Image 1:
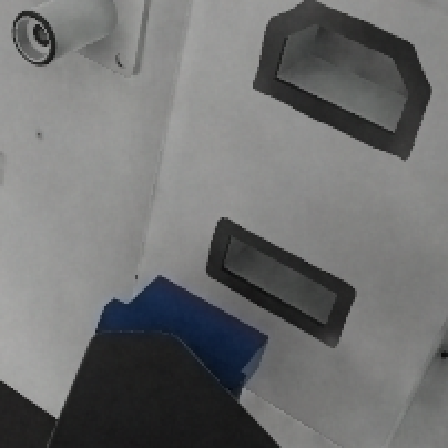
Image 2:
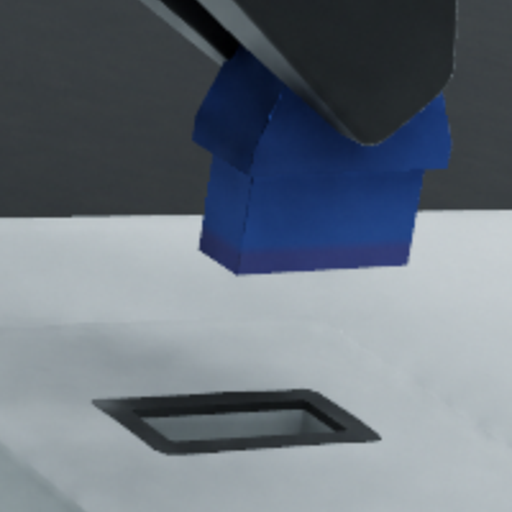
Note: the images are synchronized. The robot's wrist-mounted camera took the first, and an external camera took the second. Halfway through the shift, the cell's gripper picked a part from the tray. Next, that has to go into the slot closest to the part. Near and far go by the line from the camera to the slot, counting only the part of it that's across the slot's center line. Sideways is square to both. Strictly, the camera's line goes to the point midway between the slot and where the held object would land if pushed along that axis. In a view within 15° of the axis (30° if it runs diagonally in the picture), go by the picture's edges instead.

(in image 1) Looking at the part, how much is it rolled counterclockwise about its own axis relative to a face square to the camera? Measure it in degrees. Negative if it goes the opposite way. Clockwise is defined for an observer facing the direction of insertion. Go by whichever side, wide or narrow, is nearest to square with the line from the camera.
20
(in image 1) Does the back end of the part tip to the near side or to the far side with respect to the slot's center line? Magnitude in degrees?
0°
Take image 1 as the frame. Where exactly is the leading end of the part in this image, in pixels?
[208, 321]
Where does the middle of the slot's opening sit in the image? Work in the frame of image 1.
[276, 281]
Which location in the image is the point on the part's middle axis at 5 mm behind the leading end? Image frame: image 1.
[190, 340]
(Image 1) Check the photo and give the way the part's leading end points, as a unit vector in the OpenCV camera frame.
[0.51, -0.45, 0.73]
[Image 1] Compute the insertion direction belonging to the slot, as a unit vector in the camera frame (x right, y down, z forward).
[0.54, -0.43, 0.72]
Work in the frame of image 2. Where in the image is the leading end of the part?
[303, 257]
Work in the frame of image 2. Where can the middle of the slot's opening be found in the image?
[240, 420]
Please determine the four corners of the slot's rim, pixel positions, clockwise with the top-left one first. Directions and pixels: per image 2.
[128, 409], [305, 400], [350, 431], [171, 442]
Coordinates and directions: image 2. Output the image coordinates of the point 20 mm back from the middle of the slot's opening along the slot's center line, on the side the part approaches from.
[281, 213]
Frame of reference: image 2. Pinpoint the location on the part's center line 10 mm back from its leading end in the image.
[321, 151]
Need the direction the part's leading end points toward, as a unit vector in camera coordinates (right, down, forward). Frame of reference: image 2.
[-0.17, 0.92, 0.35]
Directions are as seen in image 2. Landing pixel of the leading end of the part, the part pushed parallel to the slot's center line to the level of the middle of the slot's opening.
[270, 422]
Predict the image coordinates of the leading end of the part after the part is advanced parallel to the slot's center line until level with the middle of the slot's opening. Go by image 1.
[262, 268]
